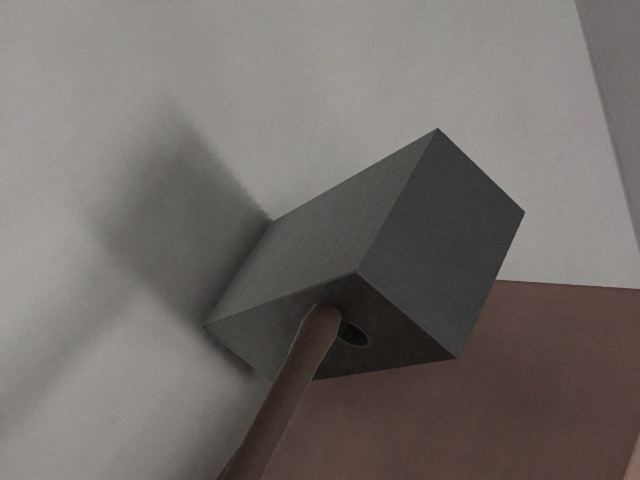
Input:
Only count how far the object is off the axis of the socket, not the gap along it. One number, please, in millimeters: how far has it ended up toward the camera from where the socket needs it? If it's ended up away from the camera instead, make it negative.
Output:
+7.2 mm
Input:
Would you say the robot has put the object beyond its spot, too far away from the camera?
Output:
No
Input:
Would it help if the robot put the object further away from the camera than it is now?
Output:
Yes
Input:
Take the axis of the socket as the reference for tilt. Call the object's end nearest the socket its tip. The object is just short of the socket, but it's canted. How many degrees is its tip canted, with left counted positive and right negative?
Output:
+2°
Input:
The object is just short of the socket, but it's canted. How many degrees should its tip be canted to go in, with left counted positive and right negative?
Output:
-2°
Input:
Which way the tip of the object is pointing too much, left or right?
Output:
It points too much to the left.
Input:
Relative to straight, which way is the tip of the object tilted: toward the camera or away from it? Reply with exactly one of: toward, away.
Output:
away
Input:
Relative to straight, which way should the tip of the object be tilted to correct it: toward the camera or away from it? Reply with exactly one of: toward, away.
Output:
toward
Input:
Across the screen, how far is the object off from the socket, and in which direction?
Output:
6.5 mm to the left
